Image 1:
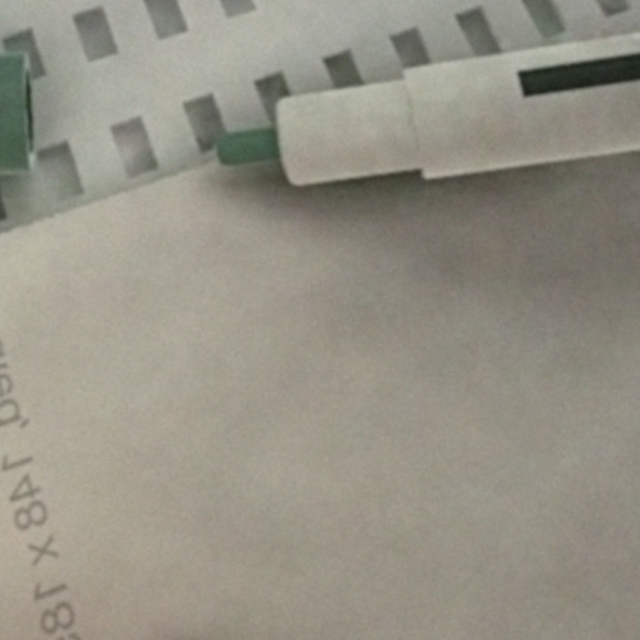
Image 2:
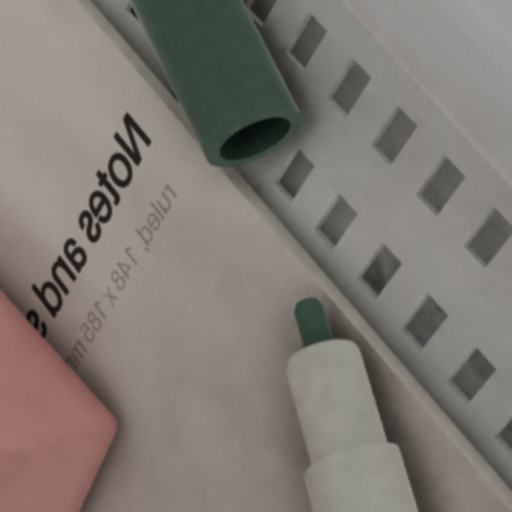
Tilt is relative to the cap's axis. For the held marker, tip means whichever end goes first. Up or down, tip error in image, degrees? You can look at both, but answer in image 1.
Down 4°

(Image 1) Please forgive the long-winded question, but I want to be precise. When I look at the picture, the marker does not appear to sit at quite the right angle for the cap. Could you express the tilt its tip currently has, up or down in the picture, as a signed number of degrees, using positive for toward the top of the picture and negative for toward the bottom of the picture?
-4°

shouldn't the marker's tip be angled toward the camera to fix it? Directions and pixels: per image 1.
yes

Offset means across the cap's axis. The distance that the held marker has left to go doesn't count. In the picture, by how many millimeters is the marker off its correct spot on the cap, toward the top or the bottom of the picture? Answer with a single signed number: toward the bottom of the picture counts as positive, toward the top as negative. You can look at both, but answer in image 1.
+6 mm

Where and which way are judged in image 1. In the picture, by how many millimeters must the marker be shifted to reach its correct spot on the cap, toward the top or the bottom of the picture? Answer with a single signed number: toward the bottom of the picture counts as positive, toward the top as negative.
-6 mm
